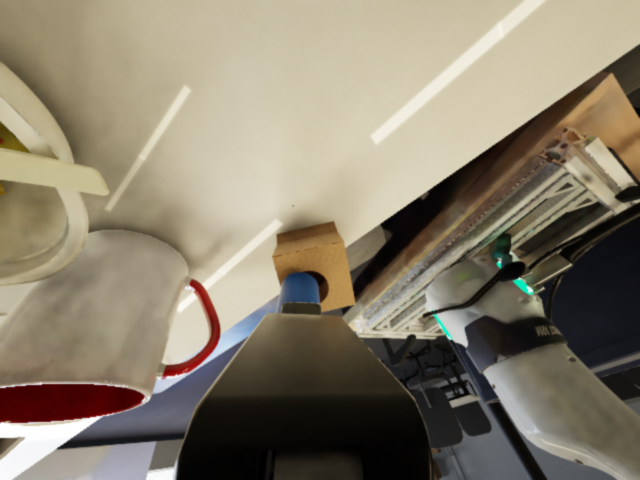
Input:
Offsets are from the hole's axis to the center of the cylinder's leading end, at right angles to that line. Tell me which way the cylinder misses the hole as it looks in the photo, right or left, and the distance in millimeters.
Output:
Left, 7.8 millimeters
